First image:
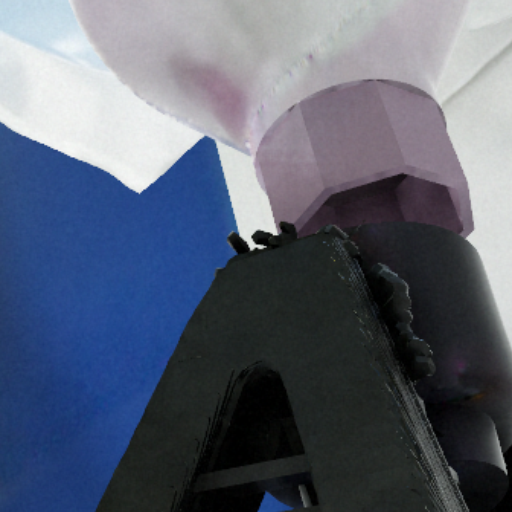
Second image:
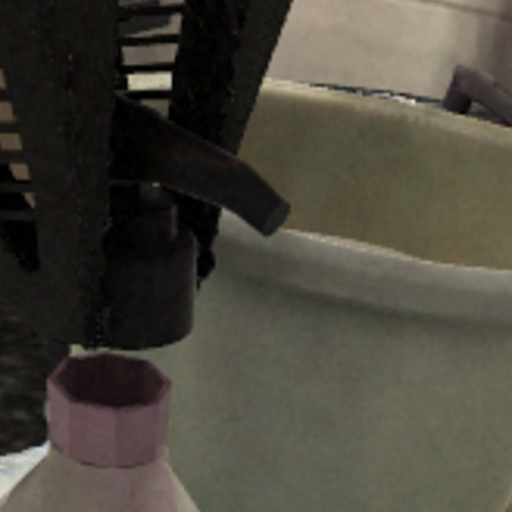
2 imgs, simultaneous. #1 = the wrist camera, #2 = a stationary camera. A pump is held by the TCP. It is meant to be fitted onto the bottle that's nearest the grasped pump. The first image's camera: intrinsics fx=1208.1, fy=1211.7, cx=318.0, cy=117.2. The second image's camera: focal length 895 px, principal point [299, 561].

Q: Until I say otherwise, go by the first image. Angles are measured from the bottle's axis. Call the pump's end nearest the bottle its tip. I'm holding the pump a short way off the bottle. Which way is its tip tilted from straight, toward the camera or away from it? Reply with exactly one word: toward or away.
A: toward

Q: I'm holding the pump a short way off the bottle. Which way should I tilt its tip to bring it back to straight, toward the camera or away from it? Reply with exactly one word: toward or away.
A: away

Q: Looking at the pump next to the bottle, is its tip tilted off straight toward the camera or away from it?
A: Its tip is tilted off toward the camera.

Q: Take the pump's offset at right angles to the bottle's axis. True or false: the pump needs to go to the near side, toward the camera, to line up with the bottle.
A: False

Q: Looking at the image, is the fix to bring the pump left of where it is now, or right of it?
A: The fix is to bring it right.

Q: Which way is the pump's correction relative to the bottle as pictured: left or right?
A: Right
